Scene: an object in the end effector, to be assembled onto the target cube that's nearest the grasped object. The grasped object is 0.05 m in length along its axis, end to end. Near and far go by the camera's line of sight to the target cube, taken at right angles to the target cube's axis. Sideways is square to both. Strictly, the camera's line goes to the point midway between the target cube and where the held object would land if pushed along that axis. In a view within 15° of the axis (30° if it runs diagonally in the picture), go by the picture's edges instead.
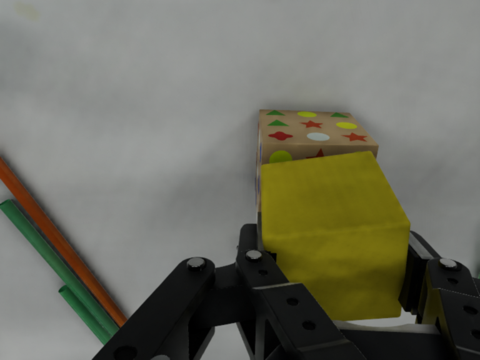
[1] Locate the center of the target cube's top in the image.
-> [315, 195]

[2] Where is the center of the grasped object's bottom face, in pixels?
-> [317, 200]

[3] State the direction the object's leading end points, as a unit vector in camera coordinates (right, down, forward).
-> [0.04, -0.55, 0.84]

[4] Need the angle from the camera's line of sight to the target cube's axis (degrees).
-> 32

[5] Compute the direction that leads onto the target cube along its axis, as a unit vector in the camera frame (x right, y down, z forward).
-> [0.01, -0.46, 0.89]

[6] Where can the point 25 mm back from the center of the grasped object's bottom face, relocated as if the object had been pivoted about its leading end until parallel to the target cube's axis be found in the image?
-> [328, 230]

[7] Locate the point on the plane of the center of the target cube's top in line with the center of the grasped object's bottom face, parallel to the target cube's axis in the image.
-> [316, 196]

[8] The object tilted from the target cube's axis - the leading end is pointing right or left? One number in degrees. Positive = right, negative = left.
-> 4

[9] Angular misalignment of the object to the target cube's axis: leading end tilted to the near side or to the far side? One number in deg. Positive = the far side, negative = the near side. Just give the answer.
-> -5

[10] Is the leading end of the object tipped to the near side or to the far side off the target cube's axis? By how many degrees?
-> 5° to the near side

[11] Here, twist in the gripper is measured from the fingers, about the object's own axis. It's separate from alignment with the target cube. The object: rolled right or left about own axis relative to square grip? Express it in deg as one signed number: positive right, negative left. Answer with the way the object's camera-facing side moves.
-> -10

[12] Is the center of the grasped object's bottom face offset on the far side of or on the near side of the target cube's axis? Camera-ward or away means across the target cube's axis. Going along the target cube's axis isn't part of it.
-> Far side

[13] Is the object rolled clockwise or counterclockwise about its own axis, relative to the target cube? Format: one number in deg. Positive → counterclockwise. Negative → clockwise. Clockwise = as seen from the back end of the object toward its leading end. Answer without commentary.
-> 11
